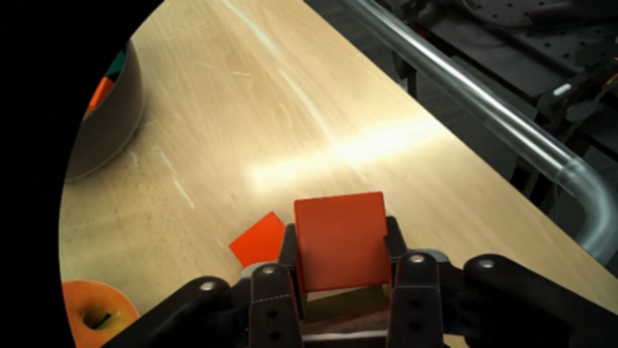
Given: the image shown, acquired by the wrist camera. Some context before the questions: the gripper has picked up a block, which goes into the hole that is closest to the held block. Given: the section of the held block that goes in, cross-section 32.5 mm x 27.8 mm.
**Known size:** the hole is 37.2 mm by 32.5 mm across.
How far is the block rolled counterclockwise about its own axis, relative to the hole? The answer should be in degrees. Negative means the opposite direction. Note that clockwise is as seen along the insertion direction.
+10.7
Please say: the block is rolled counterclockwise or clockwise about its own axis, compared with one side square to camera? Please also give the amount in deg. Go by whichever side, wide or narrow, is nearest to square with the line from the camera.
Counterclockwise, 6.5°
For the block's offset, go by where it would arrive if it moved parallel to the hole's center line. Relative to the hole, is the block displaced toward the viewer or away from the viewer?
Toward the viewer
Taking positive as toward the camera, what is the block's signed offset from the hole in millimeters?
+13.9 mm
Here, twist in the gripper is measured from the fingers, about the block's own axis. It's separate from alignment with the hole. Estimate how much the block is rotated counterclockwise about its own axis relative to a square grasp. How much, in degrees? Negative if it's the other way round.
+8.0
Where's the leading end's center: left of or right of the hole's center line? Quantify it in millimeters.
Right, 4.0 mm
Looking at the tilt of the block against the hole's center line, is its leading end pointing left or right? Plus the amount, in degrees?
Left, 9.2°
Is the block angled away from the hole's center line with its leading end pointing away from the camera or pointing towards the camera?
Towards
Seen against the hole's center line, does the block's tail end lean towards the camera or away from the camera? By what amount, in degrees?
Away, 7.2°
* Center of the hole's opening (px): (339, 304)
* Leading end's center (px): (344, 284)
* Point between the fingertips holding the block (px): (342, 242)
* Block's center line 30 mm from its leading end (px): (335, 206)
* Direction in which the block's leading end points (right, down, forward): [0.11, 0.98, -0.14]
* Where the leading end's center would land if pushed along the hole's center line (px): (351, 311)
